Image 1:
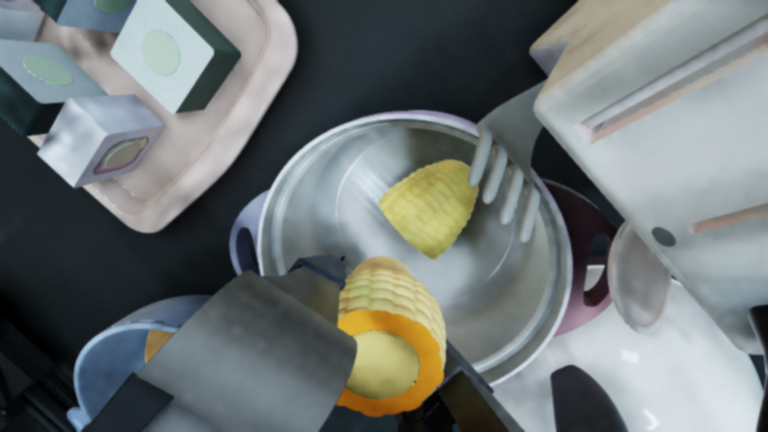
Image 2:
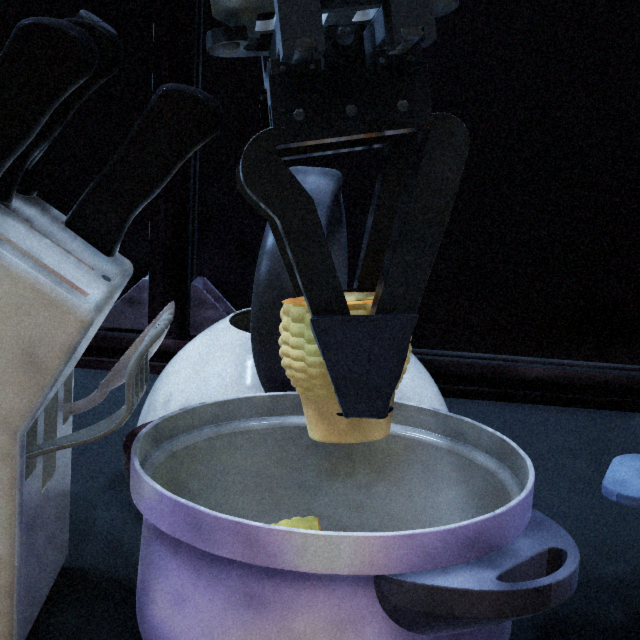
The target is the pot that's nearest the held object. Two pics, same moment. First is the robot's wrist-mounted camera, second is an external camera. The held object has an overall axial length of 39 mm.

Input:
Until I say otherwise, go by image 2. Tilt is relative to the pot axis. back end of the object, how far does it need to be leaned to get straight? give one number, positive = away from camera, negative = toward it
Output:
-6.8°
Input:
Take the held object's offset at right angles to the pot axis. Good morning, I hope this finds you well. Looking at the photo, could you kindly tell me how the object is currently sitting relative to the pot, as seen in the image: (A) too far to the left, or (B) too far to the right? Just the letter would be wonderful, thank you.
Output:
B
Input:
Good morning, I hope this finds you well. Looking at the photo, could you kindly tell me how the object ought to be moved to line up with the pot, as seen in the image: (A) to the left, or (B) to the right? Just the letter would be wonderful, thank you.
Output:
A
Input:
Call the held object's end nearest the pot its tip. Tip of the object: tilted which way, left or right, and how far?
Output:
5.8° to the right
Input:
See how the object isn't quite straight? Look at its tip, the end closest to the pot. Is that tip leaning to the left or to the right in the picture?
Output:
Right
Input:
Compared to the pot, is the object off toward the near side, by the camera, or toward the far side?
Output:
Toward the near side, 4 mm.
